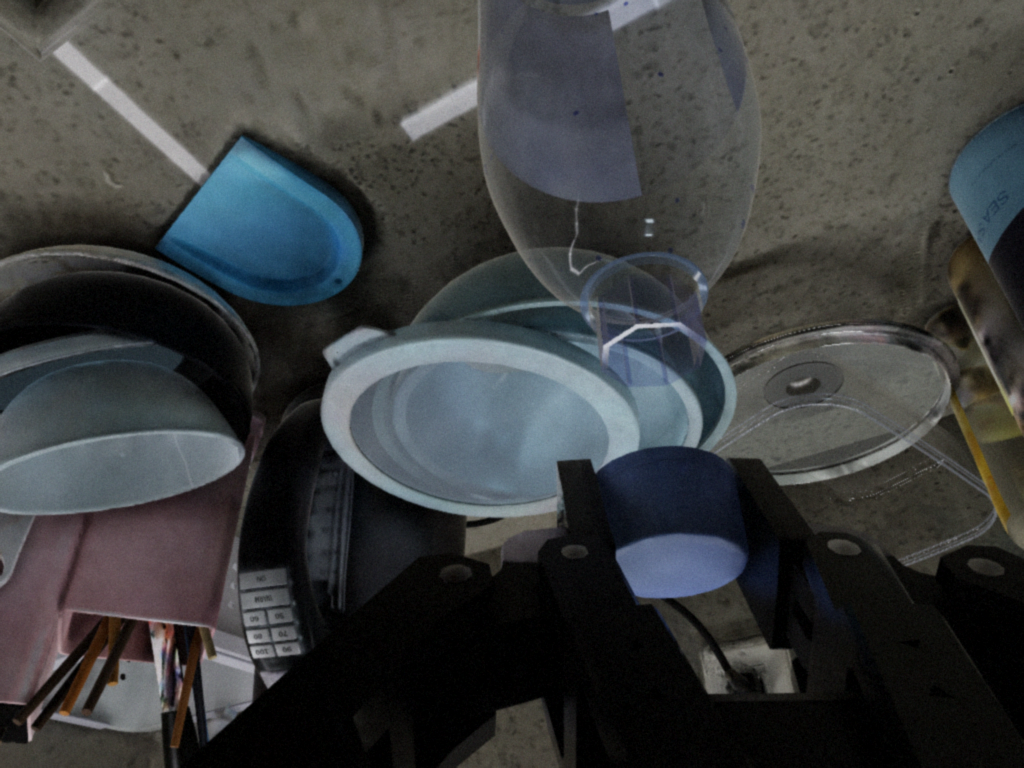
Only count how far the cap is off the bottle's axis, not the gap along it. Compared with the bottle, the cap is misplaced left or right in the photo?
Left
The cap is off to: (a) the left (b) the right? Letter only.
a
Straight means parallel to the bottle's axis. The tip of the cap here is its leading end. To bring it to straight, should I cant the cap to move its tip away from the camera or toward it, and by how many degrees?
Tip toward the camera, 3°
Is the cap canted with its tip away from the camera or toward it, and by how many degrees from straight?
Tip away from the camera, 3°
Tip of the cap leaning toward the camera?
No
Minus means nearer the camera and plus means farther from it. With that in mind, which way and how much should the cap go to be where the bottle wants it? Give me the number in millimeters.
-3.6 mm
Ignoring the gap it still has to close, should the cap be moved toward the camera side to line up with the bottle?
Yes
